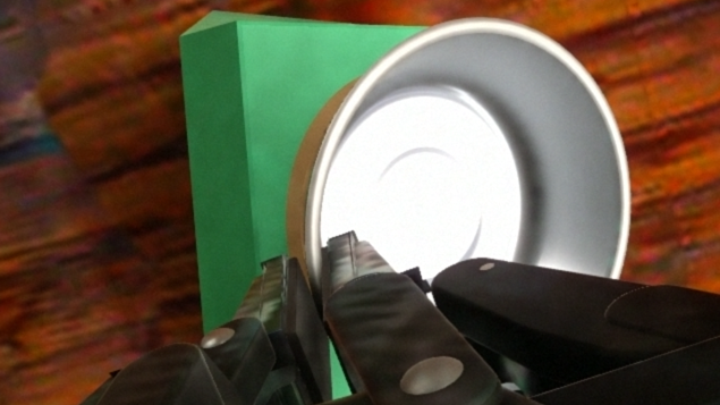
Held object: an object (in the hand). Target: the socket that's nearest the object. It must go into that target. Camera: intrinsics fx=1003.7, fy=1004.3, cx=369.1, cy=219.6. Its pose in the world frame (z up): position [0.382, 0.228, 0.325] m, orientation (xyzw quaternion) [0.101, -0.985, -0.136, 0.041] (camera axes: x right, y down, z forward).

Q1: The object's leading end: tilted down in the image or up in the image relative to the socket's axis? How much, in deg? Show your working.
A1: Leading end at x=422, y=211
20 mm back along its center line: x=480, y=221
If it were straight, that would be at x=491, y=211
The difference has a component of 10.3 px down in the image
At about 5.23 px/mm, that's 10.3 / 5.23 = 2.0 mm
Its back end leans asin(2.0 / 20) = 6° that way, so its leading end points up in the image
=> 6° up

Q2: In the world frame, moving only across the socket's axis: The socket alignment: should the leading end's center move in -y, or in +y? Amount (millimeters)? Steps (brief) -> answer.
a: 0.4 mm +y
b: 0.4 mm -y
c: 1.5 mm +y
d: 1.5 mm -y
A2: Move down in the image ≈ 1.6 mm, along [-0.18, 0.94, 0.27]
Move away from the camera ≈ 25.4 mm, along [-0.83, 0.00, -0.56]
y: 1.6 × 0.94 + 25.4 × 0.0 = 1.5 mm
=> c

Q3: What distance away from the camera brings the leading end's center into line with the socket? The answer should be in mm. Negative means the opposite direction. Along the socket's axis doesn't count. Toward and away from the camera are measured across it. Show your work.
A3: Leading end at x=422, y=211, socket at x=411, y=218
Gap along the axis ≈ 32.1 mm
Pushed straight in, it lands at x=329, y=211
Its miss has a component of 82.0 px towards the camera
Scale that way ≈ 3.23 px/mm
Offset = 82.0 / 3.23 = 25.4 mm
=> 25.4

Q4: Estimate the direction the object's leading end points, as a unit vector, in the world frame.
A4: [0.43, 0.23, -0.87]

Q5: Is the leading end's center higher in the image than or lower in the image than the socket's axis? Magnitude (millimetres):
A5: 1.6 mm higher

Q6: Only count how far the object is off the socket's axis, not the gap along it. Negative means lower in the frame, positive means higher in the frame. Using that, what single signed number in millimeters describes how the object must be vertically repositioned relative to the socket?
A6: -1.6 mm

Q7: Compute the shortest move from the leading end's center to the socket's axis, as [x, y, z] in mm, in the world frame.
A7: [-21.3, 1.6, -13.9]

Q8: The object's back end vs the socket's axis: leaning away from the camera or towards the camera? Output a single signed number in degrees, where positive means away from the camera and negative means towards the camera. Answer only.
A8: -8

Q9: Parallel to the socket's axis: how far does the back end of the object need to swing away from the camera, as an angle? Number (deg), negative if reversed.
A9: 8
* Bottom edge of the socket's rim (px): x=410, y=354
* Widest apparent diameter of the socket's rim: 273 px
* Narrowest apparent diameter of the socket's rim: 205 px
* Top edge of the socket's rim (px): x=412, y=82
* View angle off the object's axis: 35°
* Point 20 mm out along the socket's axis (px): x=468, y=219
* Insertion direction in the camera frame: [-0.63, -0.01, 0.78]
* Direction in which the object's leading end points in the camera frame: [-0.52, -0.10, 0.85]
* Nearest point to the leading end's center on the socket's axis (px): x=506, y=219
